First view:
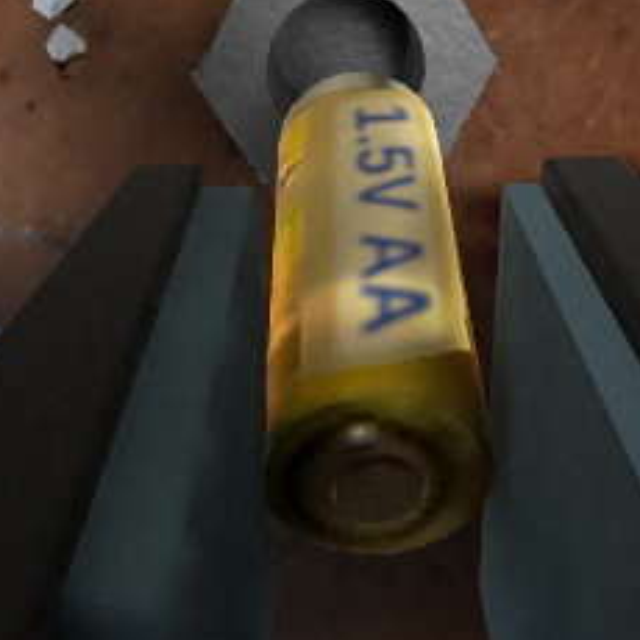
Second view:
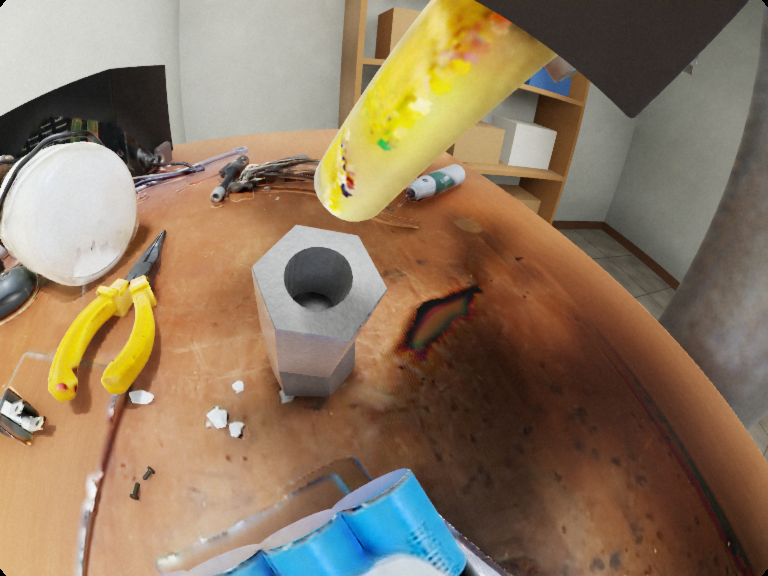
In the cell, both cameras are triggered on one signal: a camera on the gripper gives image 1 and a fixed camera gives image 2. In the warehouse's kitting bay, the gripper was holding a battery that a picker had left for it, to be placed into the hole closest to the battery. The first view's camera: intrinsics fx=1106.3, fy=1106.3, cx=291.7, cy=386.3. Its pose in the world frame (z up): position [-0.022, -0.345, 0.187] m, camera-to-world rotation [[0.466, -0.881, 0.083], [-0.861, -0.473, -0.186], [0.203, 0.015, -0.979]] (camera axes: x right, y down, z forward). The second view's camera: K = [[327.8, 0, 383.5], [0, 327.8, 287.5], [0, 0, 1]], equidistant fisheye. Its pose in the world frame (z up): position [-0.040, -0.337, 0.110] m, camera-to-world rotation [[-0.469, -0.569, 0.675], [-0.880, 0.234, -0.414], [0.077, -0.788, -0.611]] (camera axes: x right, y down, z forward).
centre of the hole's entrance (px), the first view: (345, 72)
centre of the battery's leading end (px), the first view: (357, 143)
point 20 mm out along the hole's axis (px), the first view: (349, 100)
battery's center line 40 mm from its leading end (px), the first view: (376, 436)
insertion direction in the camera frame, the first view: [0.02, -0.40, 0.91]
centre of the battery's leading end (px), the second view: (351, 188)
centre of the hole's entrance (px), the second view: (320, 277)
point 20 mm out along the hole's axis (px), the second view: (331, 230)
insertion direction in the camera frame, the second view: [-0.28, 0.45, 0.85]
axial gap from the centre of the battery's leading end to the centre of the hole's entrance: 33.3 mm
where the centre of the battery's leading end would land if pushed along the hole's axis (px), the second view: (326, 280)
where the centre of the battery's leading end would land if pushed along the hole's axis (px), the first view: (349, 86)

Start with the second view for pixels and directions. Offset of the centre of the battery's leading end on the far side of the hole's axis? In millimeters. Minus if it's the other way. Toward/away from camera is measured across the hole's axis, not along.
-0.4

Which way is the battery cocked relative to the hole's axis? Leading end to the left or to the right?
left

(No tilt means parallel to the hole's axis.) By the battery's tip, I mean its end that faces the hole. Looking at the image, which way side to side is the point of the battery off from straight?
Left

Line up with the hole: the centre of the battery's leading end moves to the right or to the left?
left

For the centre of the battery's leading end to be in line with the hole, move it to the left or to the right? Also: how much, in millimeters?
left, 1.6 mm

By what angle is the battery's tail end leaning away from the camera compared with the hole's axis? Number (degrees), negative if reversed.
-7

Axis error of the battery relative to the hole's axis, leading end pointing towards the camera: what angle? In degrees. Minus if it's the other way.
-7
